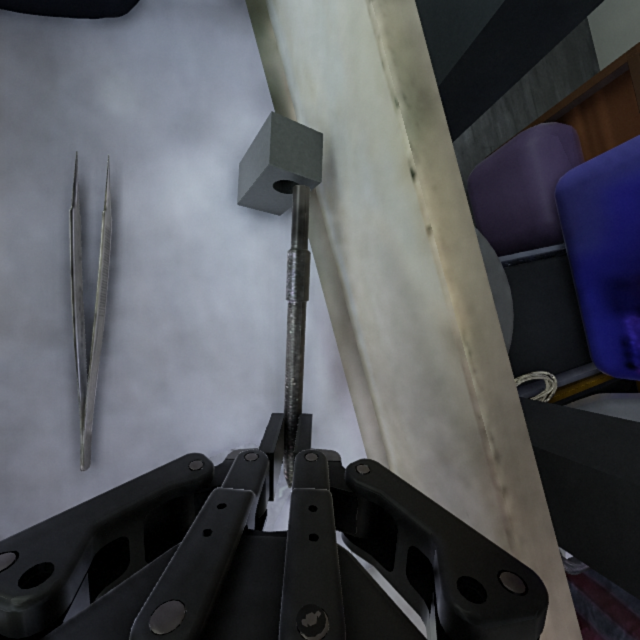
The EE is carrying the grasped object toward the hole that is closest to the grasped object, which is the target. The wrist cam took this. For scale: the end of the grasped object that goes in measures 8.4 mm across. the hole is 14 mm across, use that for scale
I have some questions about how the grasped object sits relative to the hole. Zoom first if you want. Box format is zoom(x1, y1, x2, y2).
zoom(230, 150, 350, 270)
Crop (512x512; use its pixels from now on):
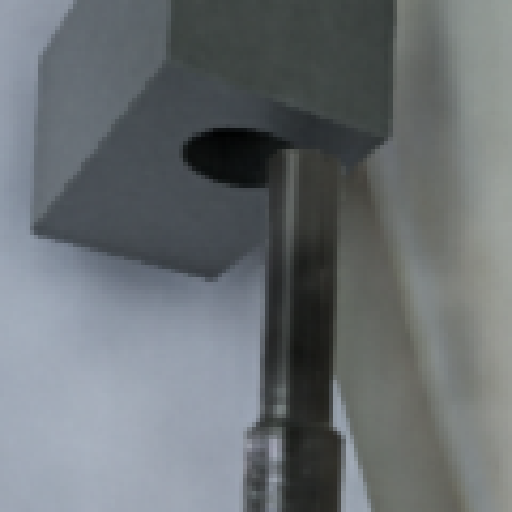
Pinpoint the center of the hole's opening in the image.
(242,159)
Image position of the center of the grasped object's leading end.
(305,161)
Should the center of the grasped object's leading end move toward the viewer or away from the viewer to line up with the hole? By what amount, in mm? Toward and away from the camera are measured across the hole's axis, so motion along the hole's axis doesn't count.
Away, 6.3 mm
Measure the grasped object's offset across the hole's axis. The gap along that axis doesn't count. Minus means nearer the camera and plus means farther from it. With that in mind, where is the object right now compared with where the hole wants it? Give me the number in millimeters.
-6.3 mm
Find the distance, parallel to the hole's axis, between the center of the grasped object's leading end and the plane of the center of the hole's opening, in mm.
2.9 mm
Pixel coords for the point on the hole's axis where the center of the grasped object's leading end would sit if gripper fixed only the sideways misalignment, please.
(241,183)
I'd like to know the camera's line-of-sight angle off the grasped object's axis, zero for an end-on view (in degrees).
72°
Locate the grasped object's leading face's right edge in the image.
(343,164)
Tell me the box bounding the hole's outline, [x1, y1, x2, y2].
[181, 127, 303, 187]
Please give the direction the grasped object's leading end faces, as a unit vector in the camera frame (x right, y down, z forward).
[0.05, -1.00, -0.08]
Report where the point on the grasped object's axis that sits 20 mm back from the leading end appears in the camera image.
(298,344)
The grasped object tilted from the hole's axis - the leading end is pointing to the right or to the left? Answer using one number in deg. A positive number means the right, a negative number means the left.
0
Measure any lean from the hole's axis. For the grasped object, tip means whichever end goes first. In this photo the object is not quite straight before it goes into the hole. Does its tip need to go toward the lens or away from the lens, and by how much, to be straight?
Away from the lens, 8°
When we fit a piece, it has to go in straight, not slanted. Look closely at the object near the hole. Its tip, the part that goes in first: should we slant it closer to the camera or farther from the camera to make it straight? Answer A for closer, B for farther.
B
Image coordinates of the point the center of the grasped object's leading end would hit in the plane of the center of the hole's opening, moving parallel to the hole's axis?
(306,136)
